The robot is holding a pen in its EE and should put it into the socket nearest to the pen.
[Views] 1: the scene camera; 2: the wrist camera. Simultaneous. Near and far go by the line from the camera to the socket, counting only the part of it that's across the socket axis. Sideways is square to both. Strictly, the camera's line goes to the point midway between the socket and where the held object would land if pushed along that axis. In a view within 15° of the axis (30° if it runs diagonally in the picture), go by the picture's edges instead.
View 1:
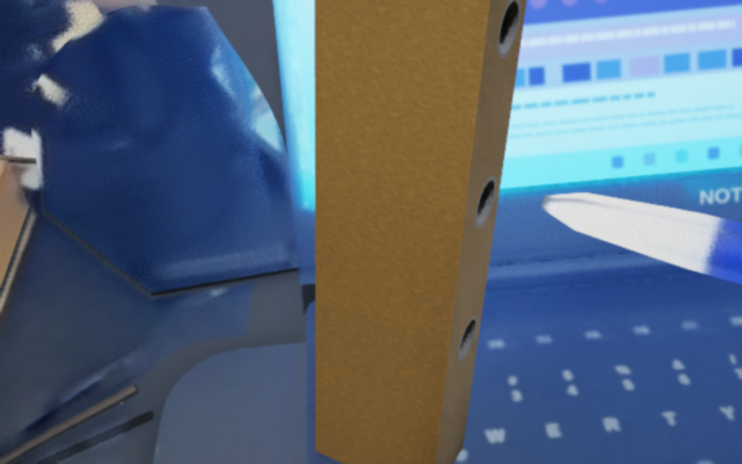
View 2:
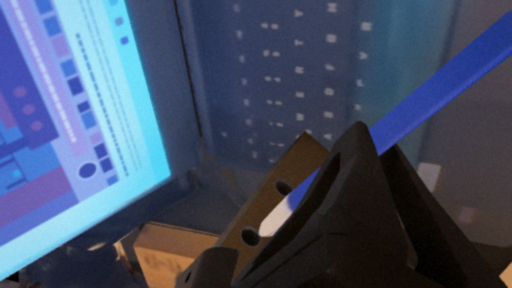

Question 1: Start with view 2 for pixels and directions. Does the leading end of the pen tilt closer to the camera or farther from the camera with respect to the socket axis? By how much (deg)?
farther, 2°
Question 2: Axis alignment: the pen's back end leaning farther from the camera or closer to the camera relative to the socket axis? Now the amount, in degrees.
closer, 2°
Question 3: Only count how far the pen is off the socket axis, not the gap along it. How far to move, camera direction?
4.6 mm away from the camera.
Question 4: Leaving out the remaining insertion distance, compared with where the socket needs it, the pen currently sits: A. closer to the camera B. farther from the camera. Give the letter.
A
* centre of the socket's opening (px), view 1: (485, 202)
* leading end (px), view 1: (543, 202)
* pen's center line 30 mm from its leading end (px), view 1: (685, 238)
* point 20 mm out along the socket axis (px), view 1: (570, 226)
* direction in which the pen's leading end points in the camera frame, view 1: [-0.87, -0.27, 0.42]
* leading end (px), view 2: (260, 234)
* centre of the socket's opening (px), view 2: (250, 236)
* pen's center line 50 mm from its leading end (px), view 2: (317, 188)
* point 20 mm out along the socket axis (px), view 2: (269, 219)
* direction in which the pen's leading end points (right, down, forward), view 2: [-0.45, 0.51, 0.73]
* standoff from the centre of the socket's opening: 13.5 mm
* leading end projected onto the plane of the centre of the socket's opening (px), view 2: (248, 245)
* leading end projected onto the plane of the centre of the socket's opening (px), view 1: (485, 185)
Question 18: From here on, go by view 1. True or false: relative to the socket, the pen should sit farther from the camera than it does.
True
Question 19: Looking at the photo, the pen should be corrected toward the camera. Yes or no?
No
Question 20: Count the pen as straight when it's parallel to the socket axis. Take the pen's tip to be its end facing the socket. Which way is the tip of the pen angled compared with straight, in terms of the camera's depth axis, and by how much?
Away from the camera, 2°
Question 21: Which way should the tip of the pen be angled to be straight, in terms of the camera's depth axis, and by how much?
Toward the camera, 2°
